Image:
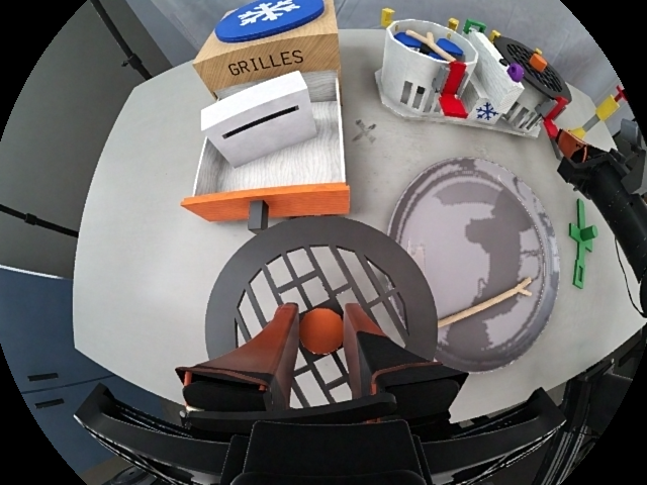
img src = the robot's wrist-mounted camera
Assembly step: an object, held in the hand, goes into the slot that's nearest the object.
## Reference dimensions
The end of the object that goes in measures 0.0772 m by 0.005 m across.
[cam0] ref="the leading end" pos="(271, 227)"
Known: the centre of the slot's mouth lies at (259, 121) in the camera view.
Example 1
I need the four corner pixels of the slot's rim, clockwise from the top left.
(224, 134), (294, 106), (295, 110), (227, 137)

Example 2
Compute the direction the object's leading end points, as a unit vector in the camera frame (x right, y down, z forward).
[-0.45, -0.84, 0.30]

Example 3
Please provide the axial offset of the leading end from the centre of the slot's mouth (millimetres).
131.6 mm

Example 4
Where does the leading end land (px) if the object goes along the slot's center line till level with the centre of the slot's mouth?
(242, 104)

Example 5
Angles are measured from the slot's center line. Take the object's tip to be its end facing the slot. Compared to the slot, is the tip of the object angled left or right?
Left.

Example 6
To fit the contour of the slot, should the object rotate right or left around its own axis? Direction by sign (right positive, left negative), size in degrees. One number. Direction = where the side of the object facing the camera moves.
-9

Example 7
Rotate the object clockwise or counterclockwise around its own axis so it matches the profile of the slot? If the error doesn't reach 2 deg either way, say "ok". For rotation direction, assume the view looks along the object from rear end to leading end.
counterclockwise

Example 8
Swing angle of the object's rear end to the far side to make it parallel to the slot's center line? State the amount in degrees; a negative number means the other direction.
+6

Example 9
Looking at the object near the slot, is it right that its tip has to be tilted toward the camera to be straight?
Yes

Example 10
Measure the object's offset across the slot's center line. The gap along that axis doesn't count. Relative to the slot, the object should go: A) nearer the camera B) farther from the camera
B
